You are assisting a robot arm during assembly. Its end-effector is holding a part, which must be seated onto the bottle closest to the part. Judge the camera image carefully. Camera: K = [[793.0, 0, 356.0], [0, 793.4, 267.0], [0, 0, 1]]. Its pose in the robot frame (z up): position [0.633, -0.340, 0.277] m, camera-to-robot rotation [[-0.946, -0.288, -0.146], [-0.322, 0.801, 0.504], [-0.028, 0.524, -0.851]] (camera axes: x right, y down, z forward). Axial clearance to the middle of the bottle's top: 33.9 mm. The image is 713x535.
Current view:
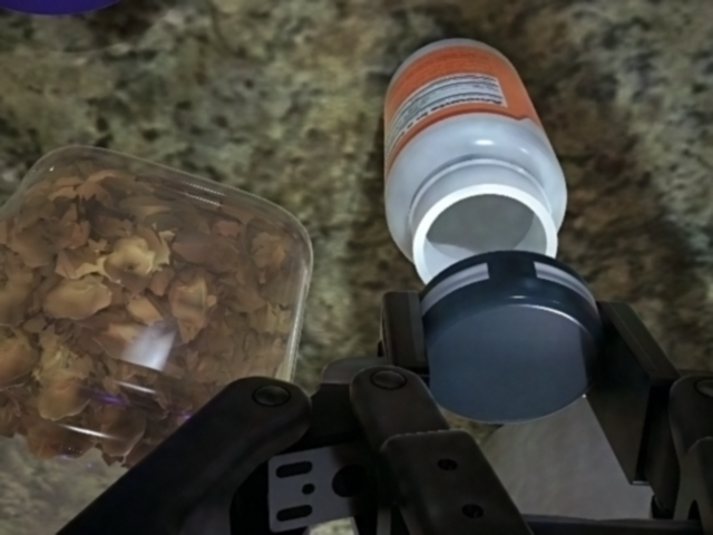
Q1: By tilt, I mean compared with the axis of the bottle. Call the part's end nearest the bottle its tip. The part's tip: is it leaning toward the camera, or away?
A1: toward
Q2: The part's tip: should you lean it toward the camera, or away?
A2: away
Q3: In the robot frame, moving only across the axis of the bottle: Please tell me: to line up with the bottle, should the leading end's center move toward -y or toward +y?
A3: +y
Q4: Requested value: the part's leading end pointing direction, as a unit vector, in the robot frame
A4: [0.05, -0.15, -0.99]
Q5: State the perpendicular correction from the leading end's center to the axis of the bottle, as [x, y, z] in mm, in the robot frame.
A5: [-1.0, 2.4, 0.0]
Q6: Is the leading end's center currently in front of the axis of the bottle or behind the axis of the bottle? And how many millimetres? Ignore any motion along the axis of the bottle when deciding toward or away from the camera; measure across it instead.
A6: in front, 3 mm
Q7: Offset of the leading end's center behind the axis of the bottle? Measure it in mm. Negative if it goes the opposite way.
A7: -3
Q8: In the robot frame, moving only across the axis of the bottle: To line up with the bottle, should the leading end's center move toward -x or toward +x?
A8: -x
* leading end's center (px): [502, 318]
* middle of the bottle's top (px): [484, 249]
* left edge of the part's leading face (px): [413, 333]
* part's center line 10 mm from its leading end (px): [507, 352]
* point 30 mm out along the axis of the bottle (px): [499, 317]
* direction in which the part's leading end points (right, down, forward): [0.03, -0.66, 0.75]
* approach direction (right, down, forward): [0.03, -0.52, 0.85]
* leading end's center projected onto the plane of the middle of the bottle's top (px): [484, 240]
